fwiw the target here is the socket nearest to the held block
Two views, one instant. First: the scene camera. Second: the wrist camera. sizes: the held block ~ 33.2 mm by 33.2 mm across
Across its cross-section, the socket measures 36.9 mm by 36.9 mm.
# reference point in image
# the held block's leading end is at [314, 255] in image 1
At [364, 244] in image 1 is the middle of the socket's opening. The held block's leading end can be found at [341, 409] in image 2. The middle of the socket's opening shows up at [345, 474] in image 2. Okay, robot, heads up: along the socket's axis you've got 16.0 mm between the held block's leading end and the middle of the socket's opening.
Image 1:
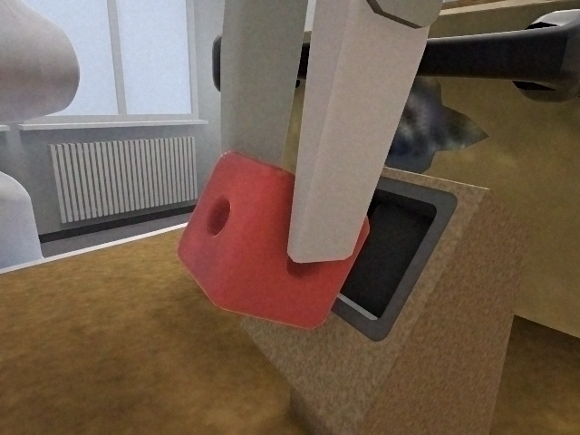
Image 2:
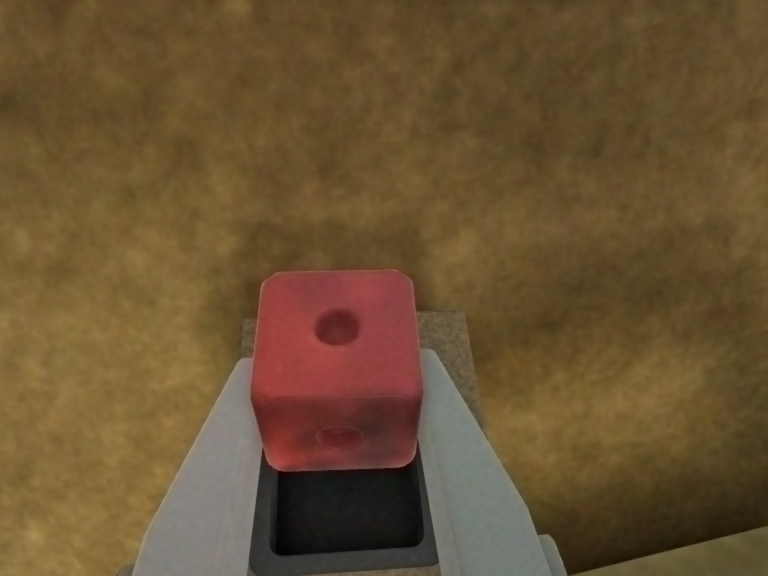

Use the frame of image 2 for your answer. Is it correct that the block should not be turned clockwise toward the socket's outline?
Yes
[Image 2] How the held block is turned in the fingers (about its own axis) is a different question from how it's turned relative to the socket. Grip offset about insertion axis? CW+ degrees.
+2°
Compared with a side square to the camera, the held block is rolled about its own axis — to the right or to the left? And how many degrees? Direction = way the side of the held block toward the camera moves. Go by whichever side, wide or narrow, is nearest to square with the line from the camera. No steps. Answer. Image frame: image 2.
Left, 3°
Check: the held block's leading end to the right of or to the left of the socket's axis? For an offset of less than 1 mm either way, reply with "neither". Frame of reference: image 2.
neither
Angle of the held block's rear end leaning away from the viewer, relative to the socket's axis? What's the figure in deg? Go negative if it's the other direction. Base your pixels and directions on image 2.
5
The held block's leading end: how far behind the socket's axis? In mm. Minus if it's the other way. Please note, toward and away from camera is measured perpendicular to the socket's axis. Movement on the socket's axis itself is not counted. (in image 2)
10
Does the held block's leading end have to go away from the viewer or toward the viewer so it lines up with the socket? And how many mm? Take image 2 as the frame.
Toward, 10 mm
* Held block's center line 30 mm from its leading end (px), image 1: [228, 220]
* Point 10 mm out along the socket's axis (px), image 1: [344, 231]
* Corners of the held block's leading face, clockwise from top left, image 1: [308, 191], [378, 221], [322, 334], [264, 281]
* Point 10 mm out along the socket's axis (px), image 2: [344, 459]
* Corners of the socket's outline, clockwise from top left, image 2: [273, 411], [410, 404], [425, 546], [268, 556]
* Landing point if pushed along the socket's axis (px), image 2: [342, 435]
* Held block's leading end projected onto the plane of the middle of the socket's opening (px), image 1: [349, 273]
